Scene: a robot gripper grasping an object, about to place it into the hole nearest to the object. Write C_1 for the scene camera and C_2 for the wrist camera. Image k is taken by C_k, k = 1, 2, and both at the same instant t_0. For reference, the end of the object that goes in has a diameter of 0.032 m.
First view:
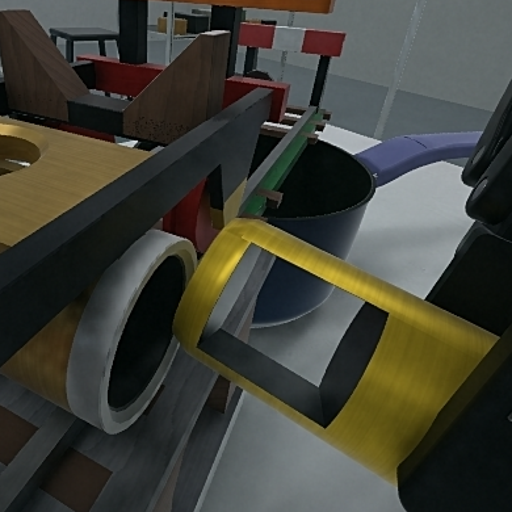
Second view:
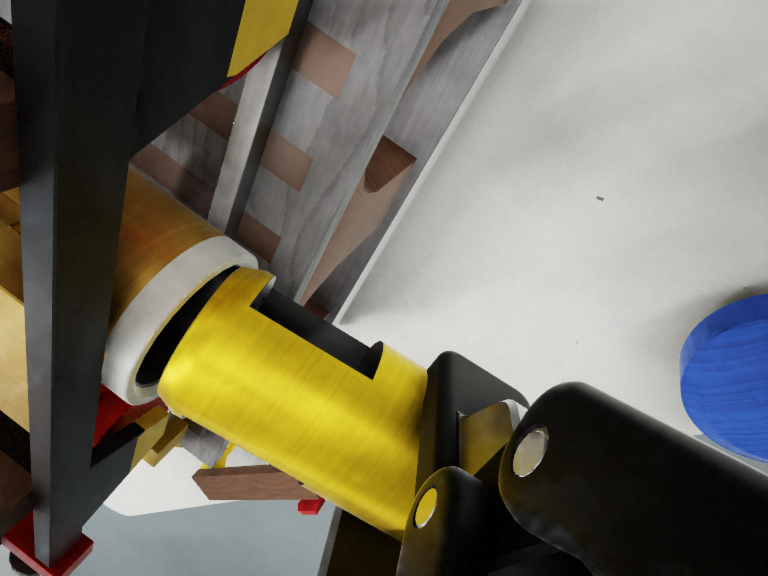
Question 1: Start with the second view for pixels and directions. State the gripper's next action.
Swing the object's rear end 5° down in the image and 8° closer to the camera, pivoting on its leading end. Move the object 1 mm down in the image and 15 mm farther from the camera. Then push it straight in.
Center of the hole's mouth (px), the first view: [156, 332]
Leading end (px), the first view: [207, 276]
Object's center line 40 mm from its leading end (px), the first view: [393, 380]
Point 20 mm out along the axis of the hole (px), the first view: [248, 372]
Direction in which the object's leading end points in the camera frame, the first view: [-0.84, -0.45, 0.31]
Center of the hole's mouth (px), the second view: [197, 329]
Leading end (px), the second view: [202, 328]
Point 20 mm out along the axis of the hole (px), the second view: [269, 381]
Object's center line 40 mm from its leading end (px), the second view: [375, 430]
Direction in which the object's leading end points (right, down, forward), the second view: [-0.84, -0.53, -0.12]
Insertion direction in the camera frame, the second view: [-0.82, -0.58, 0.05]
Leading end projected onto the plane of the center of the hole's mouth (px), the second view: [181, 313]
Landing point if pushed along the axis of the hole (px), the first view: [186, 268]
